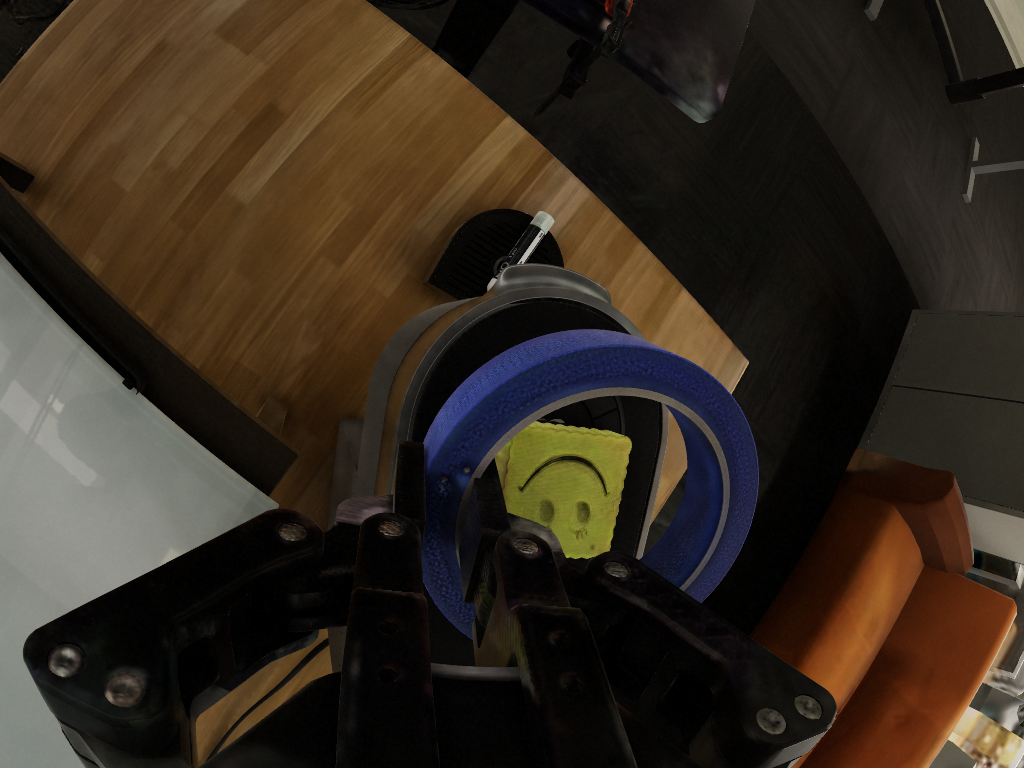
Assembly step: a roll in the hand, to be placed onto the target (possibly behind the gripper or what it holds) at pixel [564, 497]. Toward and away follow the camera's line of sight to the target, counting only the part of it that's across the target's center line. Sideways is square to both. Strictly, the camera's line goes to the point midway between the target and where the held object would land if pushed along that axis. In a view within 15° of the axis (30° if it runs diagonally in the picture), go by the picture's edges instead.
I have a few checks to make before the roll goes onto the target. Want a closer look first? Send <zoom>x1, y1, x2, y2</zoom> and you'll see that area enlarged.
<zoom>350, 300, 800, 750</zoom>
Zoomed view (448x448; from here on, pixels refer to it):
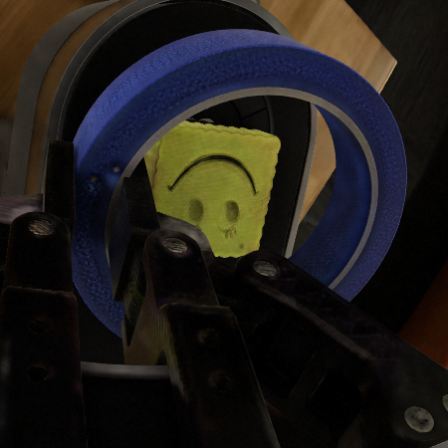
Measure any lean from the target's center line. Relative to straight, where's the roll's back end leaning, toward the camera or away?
It's leaning toward the camera.
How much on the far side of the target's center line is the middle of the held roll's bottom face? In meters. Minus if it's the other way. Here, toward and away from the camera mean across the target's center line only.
-0.012
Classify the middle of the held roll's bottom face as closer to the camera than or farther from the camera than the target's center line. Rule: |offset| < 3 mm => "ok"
Closer
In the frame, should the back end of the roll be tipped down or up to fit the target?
up
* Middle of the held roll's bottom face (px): (227, 190)
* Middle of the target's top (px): (214, 196)
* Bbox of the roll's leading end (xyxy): [63, 28, 368, 315]
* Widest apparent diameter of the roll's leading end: 318 px
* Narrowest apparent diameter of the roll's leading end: 272 px
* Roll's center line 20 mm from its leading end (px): (246, 221)
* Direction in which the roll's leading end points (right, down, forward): [-0.17, -0.26, 0.95]
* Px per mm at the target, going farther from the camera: 2.3
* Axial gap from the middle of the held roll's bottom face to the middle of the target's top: 0.024 m
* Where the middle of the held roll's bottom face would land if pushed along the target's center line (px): (195, 171)
